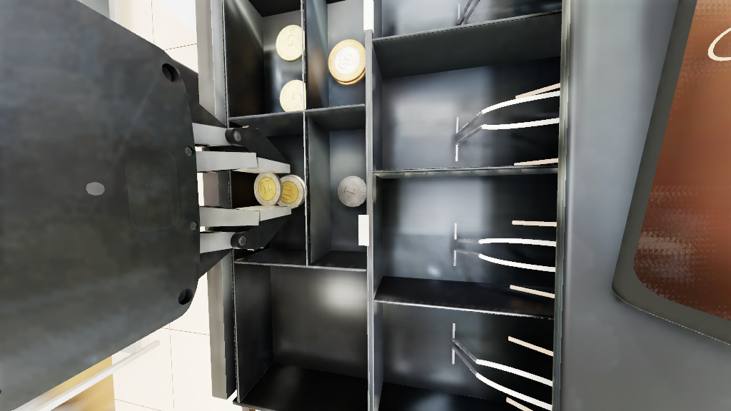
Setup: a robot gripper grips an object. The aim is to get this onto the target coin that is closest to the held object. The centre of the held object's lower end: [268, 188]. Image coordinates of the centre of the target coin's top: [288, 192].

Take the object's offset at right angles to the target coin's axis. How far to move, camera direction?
8.9 mm toward the camera.
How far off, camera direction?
8.9 mm too far from the camera.
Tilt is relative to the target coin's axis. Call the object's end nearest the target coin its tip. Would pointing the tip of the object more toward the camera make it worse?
Yes
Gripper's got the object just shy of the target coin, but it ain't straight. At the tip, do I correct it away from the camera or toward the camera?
Away
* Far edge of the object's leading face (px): [255, 188]
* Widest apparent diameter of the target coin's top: 33 px
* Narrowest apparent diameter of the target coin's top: 30 px
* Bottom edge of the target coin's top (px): [288, 209]
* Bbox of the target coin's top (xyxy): [273, 175, 303, 209]
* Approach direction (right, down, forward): [0.21, -0.05, 0.98]
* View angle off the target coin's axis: 32 deg
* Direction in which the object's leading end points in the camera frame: [0.38, -0.07, 0.92]
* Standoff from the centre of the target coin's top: 11.8 mm
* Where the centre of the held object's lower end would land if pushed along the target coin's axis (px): [278, 189]
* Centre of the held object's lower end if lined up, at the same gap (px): [279, 192]
